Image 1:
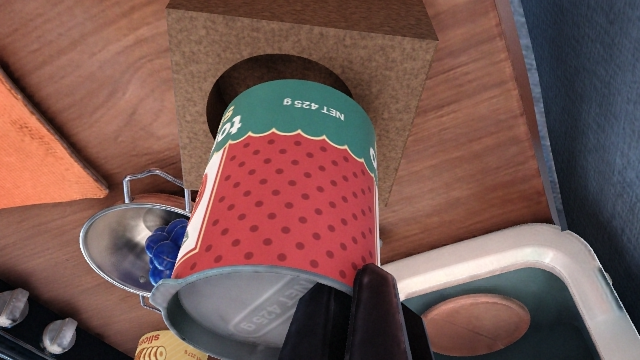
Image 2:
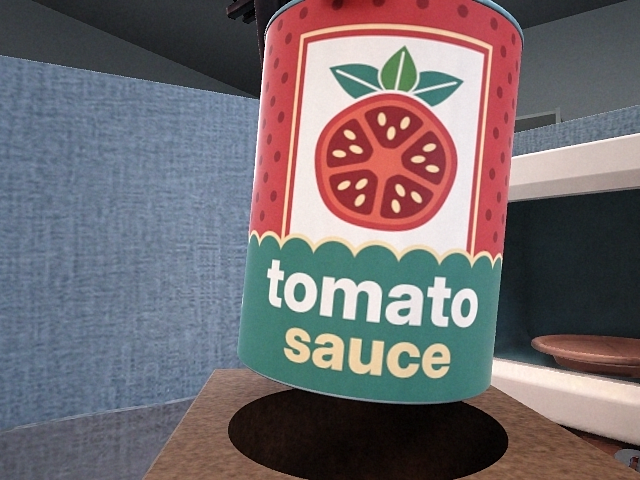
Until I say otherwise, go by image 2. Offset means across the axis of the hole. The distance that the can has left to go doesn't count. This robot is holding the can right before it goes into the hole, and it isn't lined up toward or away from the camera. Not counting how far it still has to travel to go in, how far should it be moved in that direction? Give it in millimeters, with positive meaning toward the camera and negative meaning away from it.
+7 mm

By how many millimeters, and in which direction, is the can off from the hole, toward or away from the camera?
7 mm away from the camera

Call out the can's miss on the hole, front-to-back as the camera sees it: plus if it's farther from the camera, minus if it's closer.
+7 mm

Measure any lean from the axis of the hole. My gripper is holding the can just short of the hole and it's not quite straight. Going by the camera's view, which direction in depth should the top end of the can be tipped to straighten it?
Away from the camera

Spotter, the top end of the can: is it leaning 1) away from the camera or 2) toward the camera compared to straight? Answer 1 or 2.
2

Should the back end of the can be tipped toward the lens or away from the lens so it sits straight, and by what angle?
Away from the lens, 2°

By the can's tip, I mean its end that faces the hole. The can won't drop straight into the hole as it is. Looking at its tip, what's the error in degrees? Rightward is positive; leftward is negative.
-5°

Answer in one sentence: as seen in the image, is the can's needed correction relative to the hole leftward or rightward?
Its needed correction is rightward.

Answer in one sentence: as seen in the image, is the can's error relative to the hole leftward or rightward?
Its error is leftward.
